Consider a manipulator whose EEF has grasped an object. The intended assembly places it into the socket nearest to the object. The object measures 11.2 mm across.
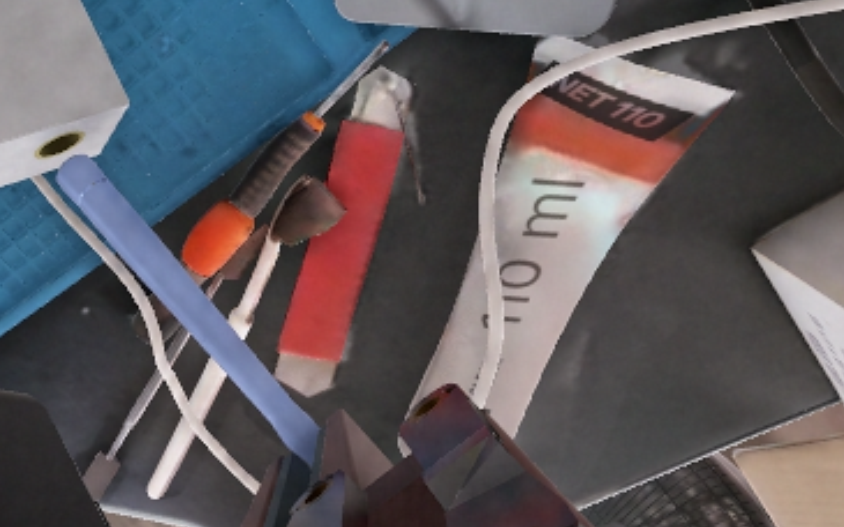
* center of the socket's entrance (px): x=59, y=145
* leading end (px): x=70, y=166
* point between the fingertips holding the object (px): x=335, y=476
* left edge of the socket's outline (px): x=39, y=154
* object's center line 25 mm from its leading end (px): x=127, y=232
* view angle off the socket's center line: 72°
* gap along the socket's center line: 7 mm
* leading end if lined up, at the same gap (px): x=69, y=167
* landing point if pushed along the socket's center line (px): x=60, y=145

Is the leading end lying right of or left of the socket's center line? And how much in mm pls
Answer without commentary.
0 mm

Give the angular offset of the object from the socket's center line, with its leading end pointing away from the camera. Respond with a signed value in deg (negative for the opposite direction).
14

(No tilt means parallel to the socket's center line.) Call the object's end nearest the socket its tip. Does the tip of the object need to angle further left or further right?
Further right
